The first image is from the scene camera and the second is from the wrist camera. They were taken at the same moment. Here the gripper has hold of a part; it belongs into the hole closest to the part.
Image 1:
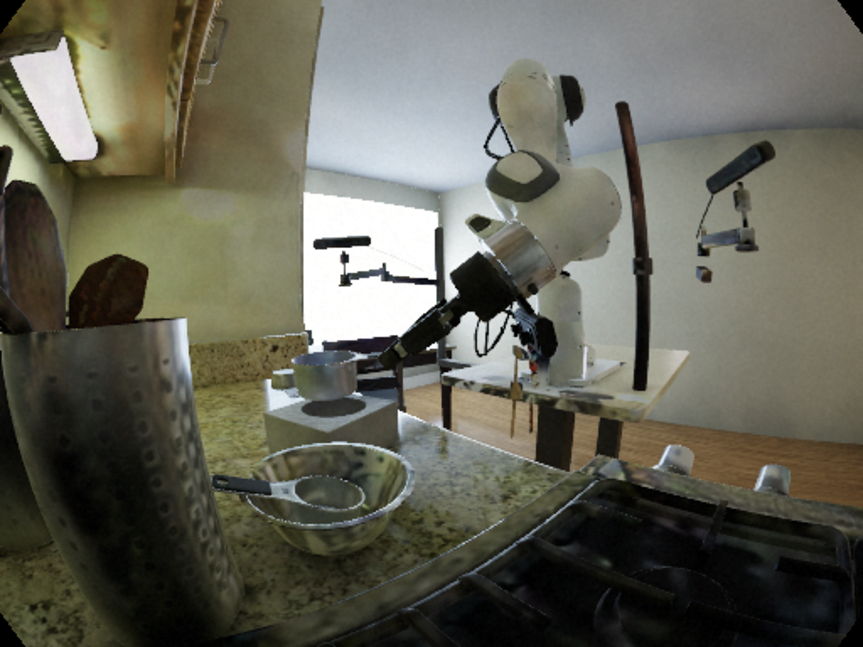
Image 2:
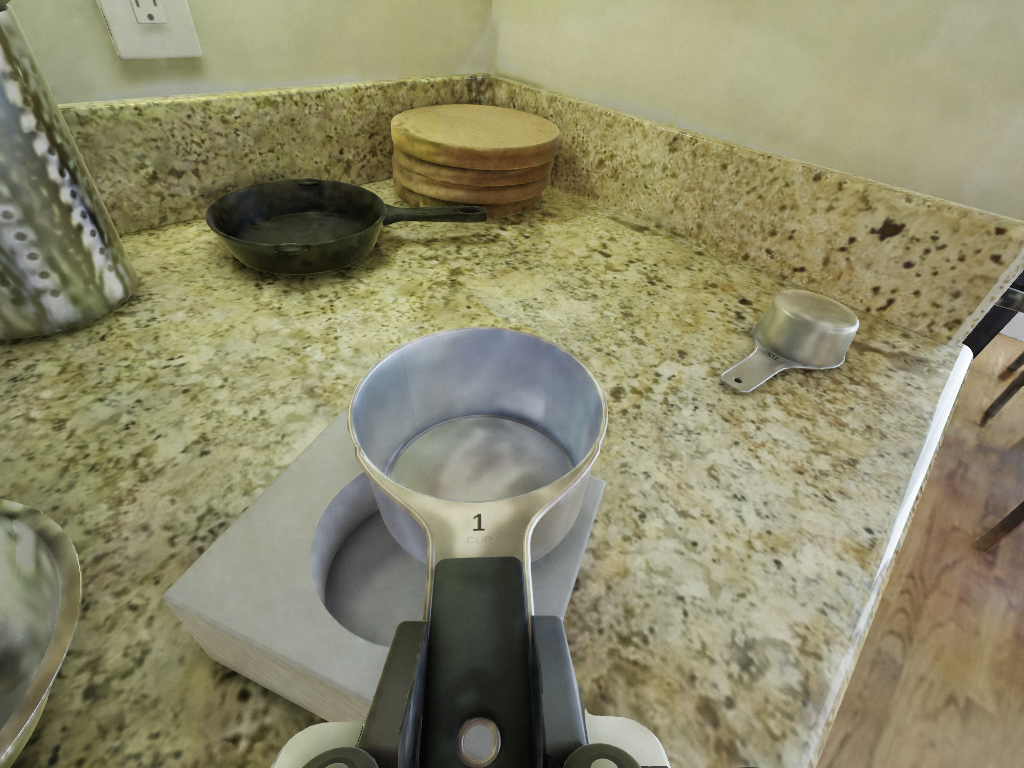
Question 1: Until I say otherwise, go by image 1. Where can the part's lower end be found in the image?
[327, 391]
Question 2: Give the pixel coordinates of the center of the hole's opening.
[333, 406]
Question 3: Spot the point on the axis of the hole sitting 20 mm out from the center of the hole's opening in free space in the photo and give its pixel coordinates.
[332, 391]
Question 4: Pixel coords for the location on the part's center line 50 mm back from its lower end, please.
[323, 354]
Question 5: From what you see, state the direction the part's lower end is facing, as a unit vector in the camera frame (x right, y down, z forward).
[0.04, 0.99, 0.13]
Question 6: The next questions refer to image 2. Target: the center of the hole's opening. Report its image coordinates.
[424, 535]
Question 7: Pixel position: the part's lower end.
[481, 483]
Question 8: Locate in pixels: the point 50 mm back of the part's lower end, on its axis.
[479, 389]
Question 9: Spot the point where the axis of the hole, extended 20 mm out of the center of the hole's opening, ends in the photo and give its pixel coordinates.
[422, 505]
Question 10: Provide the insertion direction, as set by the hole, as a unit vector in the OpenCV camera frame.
[-0.08, 0.75, 0.66]
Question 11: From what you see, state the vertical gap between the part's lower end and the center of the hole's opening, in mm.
13.6 mm
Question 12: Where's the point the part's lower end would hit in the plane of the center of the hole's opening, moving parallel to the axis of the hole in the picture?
[480, 503]
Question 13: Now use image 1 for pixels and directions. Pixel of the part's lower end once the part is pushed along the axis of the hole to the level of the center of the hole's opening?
[328, 401]
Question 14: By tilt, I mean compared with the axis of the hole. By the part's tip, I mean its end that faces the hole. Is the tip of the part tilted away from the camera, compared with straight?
Yes
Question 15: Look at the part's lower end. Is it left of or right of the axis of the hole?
left
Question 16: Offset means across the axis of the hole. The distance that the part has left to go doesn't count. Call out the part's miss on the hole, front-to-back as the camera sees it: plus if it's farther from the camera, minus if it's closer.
+25.8 mm
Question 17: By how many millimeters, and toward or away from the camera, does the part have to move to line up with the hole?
25.8 mm toward the camera.
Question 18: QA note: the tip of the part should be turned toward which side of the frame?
Left
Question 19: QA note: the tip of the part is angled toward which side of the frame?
Right
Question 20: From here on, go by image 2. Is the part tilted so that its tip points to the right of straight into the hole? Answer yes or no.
yes
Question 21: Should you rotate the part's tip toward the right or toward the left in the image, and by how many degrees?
Toward the left, 3°
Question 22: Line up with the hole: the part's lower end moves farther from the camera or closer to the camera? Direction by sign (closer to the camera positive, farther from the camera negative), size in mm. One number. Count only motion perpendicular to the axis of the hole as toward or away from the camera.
14.1
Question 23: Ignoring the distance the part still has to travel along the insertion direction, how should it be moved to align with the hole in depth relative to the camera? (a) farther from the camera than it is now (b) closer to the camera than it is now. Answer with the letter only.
b
